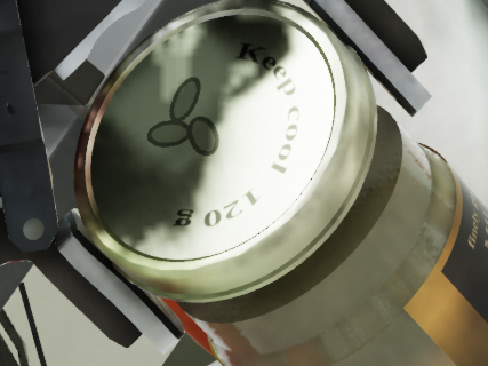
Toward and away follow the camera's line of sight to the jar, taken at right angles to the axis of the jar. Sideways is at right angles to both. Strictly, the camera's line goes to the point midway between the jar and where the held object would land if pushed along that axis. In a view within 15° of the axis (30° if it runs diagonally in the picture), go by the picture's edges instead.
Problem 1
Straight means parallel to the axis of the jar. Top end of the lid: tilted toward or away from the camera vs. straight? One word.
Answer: toward
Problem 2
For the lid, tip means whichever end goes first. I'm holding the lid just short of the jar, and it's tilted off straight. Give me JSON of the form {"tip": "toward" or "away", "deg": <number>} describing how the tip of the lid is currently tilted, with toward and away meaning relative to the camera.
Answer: {"tip": "away", "deg": 19}
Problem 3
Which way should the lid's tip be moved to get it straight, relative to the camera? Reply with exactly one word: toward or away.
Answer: toward
